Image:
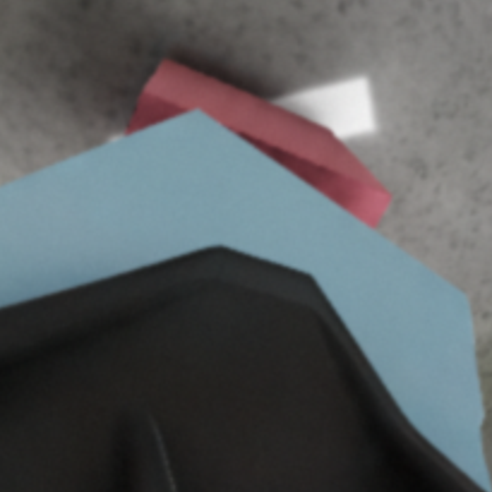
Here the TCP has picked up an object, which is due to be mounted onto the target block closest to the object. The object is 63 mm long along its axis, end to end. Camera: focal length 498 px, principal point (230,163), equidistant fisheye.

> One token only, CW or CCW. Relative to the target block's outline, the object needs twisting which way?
CCW
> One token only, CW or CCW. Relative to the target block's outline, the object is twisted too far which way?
CW
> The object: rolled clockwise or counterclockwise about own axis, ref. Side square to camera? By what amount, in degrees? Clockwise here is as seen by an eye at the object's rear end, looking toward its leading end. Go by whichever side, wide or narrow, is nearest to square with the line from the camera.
clockwise, 5 degrees
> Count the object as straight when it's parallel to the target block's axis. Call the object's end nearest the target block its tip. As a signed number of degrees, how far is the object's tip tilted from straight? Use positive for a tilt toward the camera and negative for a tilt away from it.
-7°
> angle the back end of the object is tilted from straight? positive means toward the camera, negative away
+7°
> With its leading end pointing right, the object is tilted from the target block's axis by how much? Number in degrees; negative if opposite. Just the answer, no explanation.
23
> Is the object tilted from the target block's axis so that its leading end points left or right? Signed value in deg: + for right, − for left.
23
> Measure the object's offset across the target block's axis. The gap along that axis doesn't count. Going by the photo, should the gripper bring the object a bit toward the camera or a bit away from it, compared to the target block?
A bit toward the camera, 3 mm.
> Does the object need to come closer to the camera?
Yes.
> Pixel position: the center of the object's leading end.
(246,318)
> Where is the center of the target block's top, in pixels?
(218,262)
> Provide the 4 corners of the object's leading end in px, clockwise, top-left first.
(195,105), (468,294), (284,467), (82,322)
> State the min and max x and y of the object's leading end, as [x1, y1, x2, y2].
[82, 105, 468, 467]
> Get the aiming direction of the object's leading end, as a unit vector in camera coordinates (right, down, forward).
[0.34, -0.23, 0.91]
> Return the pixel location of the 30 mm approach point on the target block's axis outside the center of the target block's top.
(224,346)
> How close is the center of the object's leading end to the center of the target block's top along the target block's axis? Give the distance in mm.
18 mm
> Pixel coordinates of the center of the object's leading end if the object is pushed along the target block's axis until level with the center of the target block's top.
(240,270)
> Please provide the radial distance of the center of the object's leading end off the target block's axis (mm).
6 mm
